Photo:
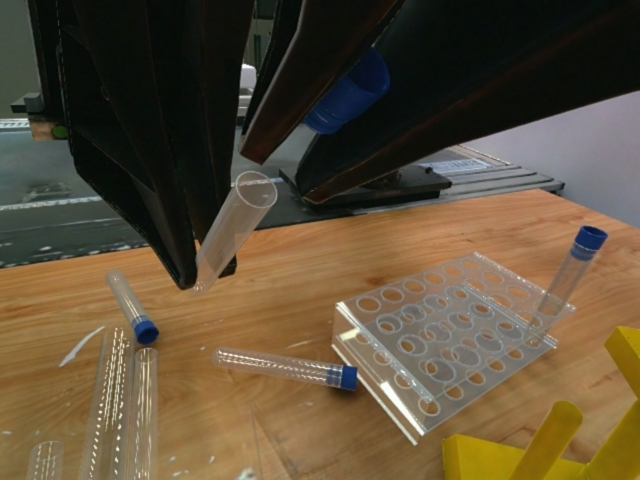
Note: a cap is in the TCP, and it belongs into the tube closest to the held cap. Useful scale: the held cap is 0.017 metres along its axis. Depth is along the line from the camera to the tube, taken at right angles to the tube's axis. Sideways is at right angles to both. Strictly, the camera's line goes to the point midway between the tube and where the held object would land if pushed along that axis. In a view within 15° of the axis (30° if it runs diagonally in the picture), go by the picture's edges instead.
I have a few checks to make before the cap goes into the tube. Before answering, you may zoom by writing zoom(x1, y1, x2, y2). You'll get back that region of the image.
zoom(170, 10, 440, 280)
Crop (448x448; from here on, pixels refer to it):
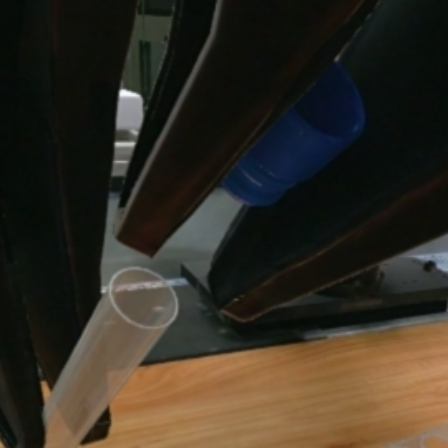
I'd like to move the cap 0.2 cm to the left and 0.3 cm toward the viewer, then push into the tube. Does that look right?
Not yet. Swing the cap's tail end 7 degrees to the left and 9 degrees away from the viewer, pivoting on its leading end. Then make that move, and slide it straight in.
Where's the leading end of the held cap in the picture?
[243, 174]
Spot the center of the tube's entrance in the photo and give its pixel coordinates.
[144, 297]
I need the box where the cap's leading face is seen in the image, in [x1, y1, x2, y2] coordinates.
[207, 137, 277, 211]
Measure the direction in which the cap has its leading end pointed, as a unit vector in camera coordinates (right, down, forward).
[-0.53, 0.26, 0.81]
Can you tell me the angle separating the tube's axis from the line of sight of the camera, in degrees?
41 degrees
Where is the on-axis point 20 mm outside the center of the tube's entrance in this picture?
[194, 219]
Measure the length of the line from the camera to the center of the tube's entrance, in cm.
10.1 cm
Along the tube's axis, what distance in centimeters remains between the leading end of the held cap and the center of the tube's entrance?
2.9 cm
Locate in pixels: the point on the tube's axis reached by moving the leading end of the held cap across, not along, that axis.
[223, 175]
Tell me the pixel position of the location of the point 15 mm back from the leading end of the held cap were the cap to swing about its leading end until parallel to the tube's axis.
[306, 82]
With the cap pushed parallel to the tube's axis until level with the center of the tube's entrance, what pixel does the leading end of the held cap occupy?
[162, 293]
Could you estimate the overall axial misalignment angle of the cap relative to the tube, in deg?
11 degrees
